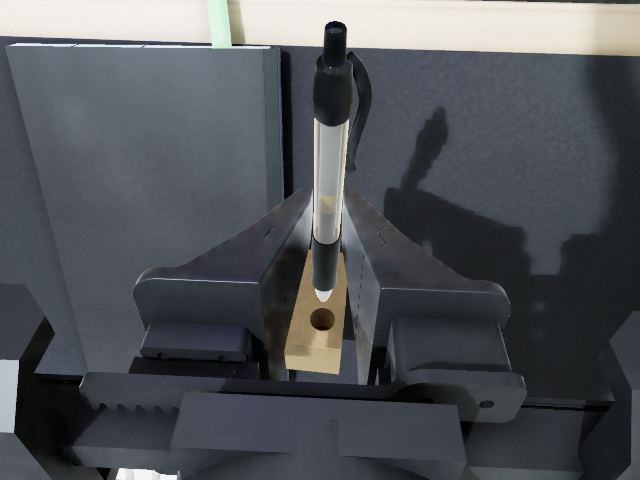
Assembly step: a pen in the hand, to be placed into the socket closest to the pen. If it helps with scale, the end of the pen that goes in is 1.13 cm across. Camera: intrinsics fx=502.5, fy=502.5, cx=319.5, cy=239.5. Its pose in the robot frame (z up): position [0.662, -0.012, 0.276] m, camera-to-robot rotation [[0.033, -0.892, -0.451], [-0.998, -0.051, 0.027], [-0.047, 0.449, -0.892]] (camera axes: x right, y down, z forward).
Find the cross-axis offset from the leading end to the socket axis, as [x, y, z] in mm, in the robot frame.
[0.0, 0.0, 0.0]

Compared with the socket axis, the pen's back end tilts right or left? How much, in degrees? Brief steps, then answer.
Leading end at [323, 298]
50 mm back along its center line: [325, 240]
If it were straight, that would be at [324, 235]
The difference has a component of 1.1 px right
At about 2.55 px/mm, that's 1.1 / 2.55 = 0.4 mm
Its back end leans asin(0.4 / 50) = 0° that way
Answer: 0°

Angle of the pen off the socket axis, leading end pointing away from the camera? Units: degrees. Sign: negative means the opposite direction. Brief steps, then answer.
Leading end at [323, 298]
50 mm back along its center line: [325, 240]
If it were straight, that would be at [324, 235]
The difference has a component of 5.1 px toward the camera
At about 2.06 px/mm, that's 5.1 / 2.06 = 2.5 mm
Its back end leans asin(2.5 / 50) = 3° that way, so its leading end points away from the camera
Answer: 3
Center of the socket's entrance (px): [322, 319]
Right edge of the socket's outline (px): [335, 319]
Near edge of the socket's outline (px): [322, 330]
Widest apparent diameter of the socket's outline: 26 px
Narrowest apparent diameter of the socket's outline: 23 px
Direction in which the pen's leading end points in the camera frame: [-0.02, 0.55, 0.84]
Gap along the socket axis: 21.2 mm
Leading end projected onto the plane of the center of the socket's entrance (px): [322, 319]
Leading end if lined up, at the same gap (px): [323, 298]
